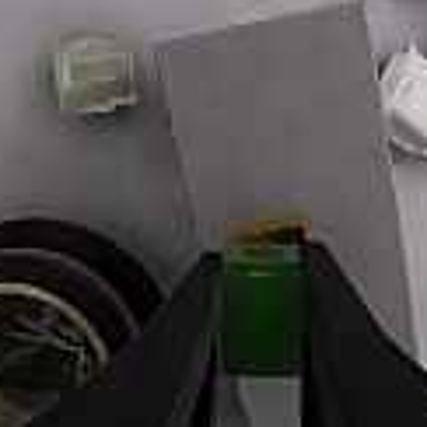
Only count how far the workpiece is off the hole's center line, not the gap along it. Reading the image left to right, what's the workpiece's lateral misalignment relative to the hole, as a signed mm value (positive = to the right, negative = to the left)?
-3 mm
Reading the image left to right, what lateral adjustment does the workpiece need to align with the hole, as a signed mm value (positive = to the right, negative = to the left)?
+3 mm
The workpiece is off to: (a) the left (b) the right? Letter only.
a
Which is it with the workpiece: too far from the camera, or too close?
Too close to the camera, 3 mm.
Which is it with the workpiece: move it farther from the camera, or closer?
Move it farther from the camera, 3 mm.
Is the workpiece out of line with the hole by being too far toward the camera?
Yes
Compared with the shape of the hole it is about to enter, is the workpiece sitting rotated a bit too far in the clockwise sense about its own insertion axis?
Yes
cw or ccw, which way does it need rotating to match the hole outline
ccw
